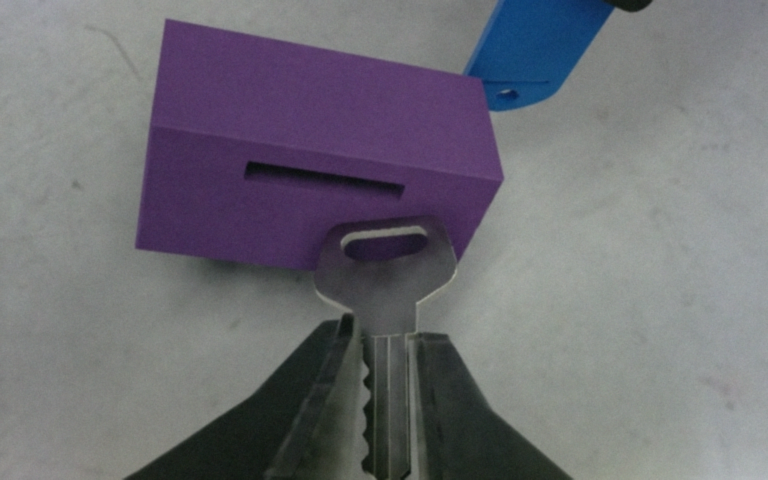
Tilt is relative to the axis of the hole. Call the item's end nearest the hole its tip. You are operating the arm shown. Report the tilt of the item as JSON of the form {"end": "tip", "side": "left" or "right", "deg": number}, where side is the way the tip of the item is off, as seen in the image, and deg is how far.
{"end": "tip", "side": "right", "deg": 4}

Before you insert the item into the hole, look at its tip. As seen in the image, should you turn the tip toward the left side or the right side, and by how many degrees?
The left side, 4 degrees

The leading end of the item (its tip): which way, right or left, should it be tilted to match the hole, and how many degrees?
Left, 4°

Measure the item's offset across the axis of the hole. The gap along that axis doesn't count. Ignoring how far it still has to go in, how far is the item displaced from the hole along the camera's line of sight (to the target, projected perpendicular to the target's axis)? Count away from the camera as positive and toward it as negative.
+10.2 mm

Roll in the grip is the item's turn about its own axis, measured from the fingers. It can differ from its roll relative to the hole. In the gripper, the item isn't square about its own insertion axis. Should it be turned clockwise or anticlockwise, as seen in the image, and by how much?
clockwise, 7°

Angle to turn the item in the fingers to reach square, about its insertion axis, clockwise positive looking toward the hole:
+7°

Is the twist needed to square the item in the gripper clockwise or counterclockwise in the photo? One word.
clockwise

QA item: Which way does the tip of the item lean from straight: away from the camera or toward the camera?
The tip leans 2° toward the camera.

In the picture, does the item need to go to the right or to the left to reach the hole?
It needs to go to the left.

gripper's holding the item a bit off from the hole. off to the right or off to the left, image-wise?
to the right

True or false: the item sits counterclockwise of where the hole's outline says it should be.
True.

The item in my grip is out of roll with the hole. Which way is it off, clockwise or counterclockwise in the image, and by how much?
Counterclockwise, by 25°.
